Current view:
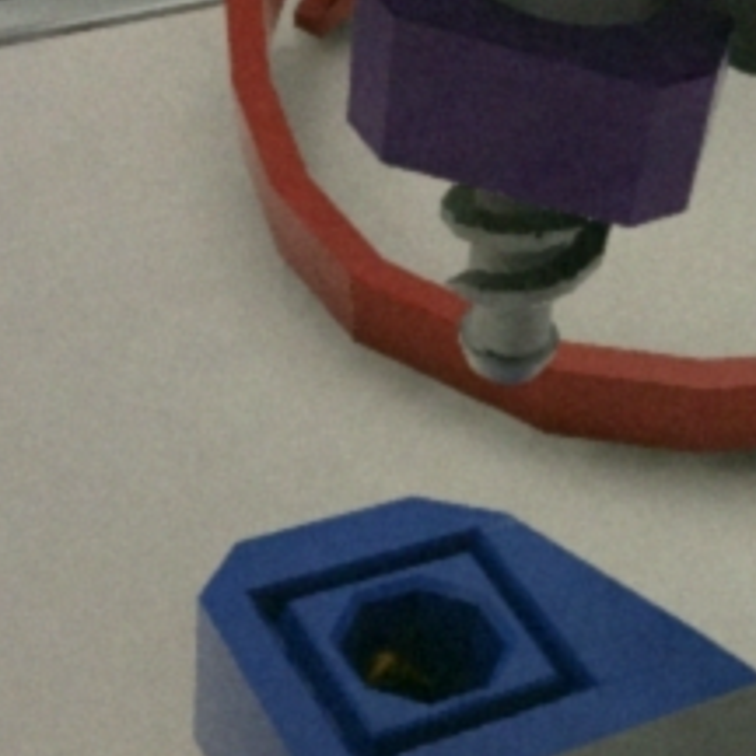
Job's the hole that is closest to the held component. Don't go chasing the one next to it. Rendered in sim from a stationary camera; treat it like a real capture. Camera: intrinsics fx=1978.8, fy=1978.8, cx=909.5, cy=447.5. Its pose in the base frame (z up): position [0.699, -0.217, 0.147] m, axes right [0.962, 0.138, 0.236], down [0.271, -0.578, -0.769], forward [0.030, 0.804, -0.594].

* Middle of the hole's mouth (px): (424, 637)
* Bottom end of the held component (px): (504, 360)
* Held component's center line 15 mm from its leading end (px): (530, 200)
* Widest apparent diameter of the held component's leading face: 89 px
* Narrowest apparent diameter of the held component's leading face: 60 px
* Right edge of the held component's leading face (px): (548, 367)
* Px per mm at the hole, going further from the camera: 9.0
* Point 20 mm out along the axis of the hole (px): (449, 440)
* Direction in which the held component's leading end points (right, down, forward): [-0.25, 0.68, 0.69]
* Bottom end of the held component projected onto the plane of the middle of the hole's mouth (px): (467, 622)
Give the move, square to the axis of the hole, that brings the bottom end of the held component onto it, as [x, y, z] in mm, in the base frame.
[-2.5, -2.9, 0.0]
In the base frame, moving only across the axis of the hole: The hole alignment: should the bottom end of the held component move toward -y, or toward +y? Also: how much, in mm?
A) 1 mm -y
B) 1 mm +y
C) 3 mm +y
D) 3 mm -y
D
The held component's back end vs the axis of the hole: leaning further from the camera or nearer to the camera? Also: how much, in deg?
Nearer, 7 degrees
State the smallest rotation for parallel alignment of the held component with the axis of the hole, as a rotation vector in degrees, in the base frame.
[-7, -2, 0]
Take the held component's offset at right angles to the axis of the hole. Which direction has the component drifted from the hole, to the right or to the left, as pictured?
It has drifted to the right.
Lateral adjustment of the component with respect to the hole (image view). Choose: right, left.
Left
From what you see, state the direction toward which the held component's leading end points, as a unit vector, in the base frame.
[-0.04, 0.12, -0.99]
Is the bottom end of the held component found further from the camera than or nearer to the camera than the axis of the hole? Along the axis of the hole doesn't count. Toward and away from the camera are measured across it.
Further
